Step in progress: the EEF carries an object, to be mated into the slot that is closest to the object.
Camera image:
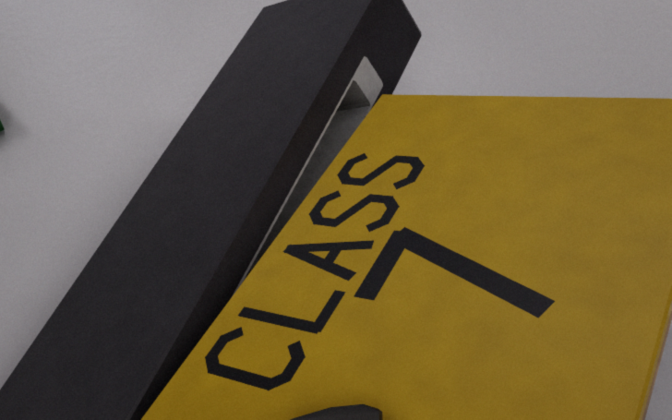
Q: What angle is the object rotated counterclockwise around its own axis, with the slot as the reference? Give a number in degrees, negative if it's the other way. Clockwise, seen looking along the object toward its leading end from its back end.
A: -9
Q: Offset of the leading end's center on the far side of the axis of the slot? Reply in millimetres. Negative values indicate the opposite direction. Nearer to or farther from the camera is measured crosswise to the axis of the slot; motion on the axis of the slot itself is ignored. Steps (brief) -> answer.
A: Leading end at [271, 253], slot at [267, 271]
Gap along the axis ≈ 4.3 mm
Pushed straight in, it lands at [249, 253]
Its miss has a component of 17.8 px toward the camera
Scale that way ≈ 5.03 px/mm
Offset = 17.8 / 5.03 = 3.5 mm
Answer: -3.5
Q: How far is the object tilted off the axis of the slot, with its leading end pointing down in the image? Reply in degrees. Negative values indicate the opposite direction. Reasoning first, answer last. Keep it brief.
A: Leading end at [271, 253]
50 mm back along its center line: [669, 318]
If it were straight, that would be at [656, 250]
The difference has a component of 69.6 px down in the image
At about 10.44 px/mm, that's 69.6 / 10.44 = 6.7 mm
Its back end leans asin(6.7 / 50) = 8° that way, so its leading end points up in the image
Answer: -8
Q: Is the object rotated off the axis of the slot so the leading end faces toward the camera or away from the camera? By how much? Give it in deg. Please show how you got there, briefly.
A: If it were straight, the object would be seen about 46° from end-on
It's seen about 53° from end-on
Its back end leans 53 - 46 = 7° away from the camera, so its leading end points toward the camera
Answer: Toward, 7°
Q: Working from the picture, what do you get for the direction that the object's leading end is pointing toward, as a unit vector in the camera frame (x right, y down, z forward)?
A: [-0.82, -0.09, 0.56]
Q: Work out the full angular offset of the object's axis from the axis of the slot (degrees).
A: 10°
